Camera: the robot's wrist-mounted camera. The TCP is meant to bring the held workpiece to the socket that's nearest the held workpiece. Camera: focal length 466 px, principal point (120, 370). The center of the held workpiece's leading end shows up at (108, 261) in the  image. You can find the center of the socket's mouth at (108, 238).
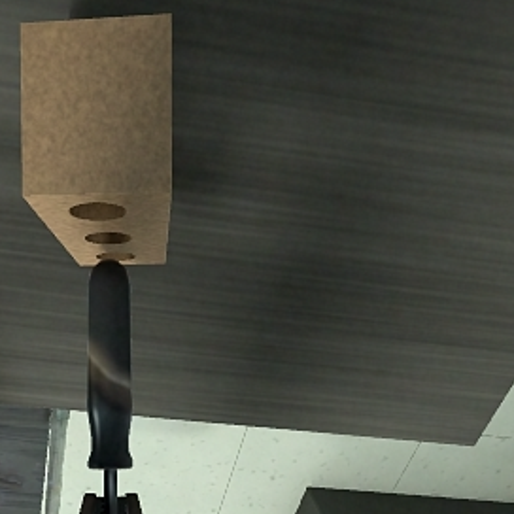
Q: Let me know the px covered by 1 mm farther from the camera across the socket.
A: 0.6

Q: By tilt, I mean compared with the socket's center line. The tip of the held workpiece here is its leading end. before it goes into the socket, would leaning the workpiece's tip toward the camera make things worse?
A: no

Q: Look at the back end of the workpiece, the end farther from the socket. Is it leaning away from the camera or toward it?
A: Toward it

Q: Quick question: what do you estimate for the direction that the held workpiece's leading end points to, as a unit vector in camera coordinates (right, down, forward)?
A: [-0.01, -0.97, 0.24]

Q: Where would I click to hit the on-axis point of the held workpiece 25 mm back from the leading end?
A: (109, 316)

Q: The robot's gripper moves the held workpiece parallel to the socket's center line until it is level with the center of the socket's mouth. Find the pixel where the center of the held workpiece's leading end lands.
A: (108, 242)

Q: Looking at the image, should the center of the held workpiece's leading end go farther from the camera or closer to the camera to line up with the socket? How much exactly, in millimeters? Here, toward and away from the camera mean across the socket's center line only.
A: Hard to tell from this view: probably between 10 mm closer and 3 mm farther. A closer look or another angle would help.

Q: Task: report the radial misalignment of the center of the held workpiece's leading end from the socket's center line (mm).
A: 6
